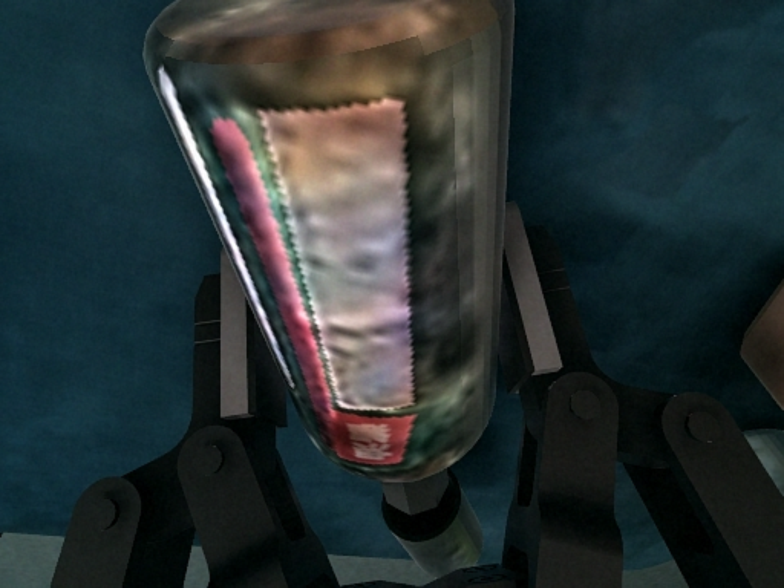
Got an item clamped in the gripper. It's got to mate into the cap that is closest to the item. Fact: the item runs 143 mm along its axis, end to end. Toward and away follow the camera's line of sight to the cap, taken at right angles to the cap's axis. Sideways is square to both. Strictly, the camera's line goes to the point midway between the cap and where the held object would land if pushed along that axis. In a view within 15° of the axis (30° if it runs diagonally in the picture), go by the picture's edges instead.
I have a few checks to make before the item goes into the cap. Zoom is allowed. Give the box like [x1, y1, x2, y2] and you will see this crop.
[230, 280, 530, 580]
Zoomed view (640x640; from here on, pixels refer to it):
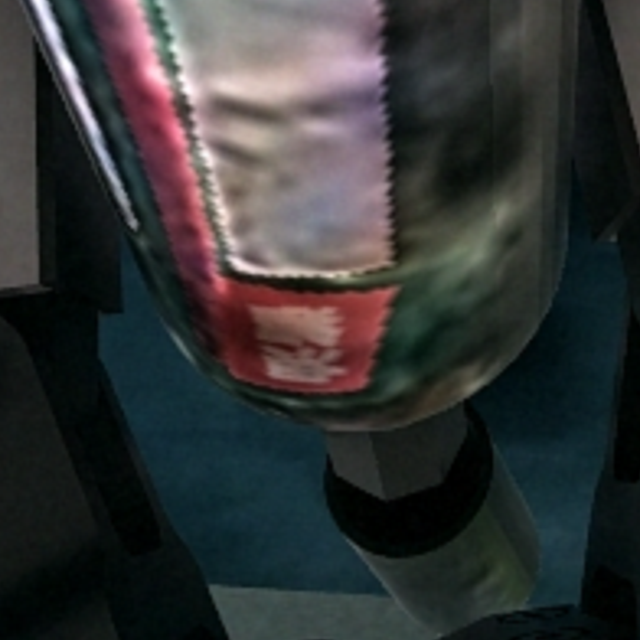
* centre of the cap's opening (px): [406, 466]
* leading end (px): [393, 427]
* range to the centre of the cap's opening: 17.8 cm
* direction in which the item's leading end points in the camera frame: [0.11, 0.71, 0.69]
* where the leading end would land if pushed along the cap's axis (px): [404, 444]

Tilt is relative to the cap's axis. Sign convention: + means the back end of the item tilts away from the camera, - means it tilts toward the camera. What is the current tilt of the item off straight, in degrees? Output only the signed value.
-9

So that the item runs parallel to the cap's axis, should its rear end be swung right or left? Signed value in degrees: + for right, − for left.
-10

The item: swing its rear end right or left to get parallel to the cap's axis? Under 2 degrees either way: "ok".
left
